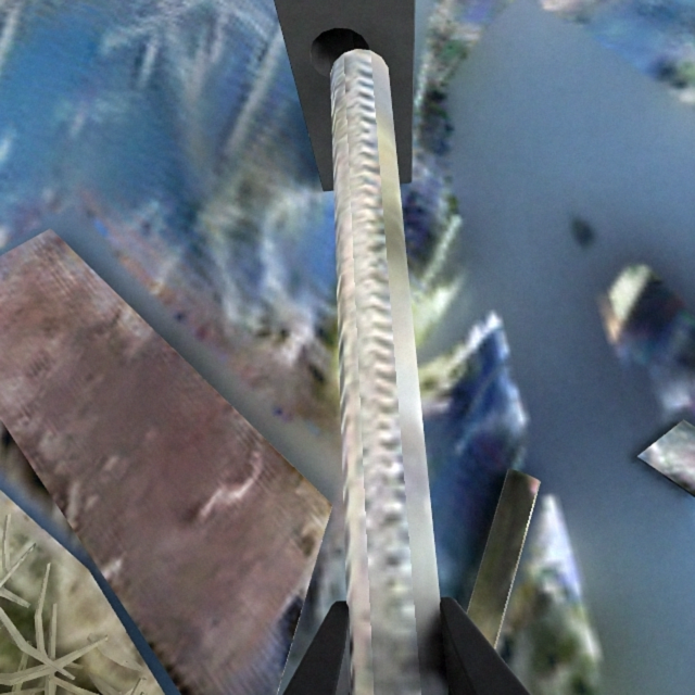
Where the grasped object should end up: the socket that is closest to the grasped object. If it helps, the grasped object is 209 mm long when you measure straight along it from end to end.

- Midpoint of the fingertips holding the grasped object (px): (394, 624)
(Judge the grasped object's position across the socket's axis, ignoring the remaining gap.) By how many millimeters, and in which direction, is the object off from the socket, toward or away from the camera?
2 mm toward the camera
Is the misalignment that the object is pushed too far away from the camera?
No
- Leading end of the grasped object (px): (359, 76)
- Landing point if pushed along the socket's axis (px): (358, 48)
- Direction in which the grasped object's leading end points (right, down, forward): [-0.03, -0.91, 0.41]
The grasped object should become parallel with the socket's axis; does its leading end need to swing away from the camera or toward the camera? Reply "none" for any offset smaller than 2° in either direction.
Toward
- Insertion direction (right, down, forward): [-0.04, -0.95, 0.31]
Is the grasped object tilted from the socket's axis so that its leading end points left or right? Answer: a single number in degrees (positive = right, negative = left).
0
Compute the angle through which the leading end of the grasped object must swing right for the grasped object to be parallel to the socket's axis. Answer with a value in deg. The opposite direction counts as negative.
0
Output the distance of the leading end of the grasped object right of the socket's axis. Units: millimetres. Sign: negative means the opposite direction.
+6
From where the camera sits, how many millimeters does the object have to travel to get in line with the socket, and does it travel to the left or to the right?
6 mm, to the left
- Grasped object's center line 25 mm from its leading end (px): (363, 136)
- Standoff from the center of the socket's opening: 11 mm
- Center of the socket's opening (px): (339, 55)
